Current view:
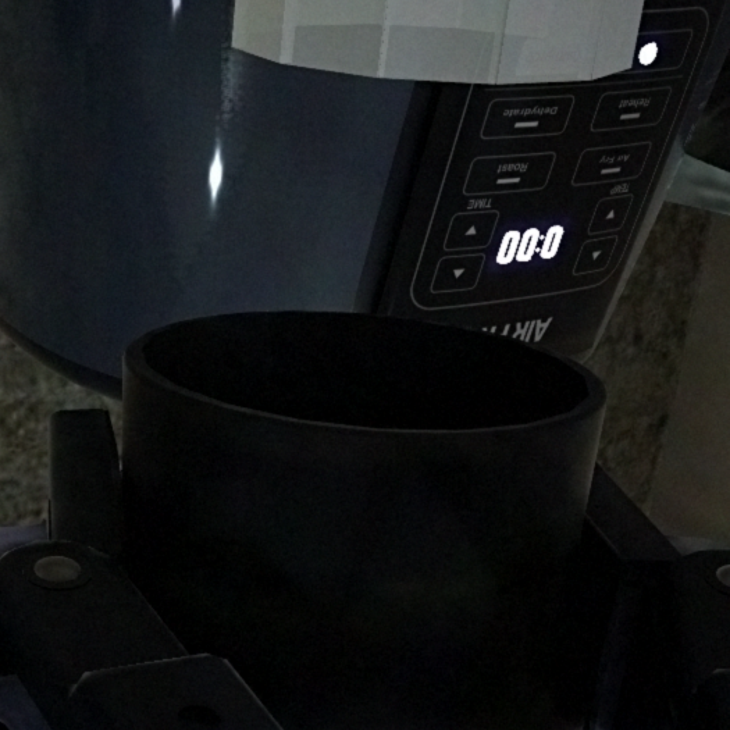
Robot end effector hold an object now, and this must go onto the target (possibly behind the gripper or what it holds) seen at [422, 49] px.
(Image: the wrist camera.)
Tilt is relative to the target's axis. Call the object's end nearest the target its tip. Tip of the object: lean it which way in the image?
Right
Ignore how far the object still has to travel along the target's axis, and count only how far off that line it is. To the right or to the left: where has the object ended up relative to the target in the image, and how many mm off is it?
To the left, 2 mm
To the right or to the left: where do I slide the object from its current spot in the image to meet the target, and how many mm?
To the right, 2 mm
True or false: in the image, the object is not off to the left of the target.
False
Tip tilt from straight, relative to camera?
5.5° away from the camera.
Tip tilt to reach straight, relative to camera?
5.5° toward the camera.
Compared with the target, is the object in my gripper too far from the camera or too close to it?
It's too close to the camera.
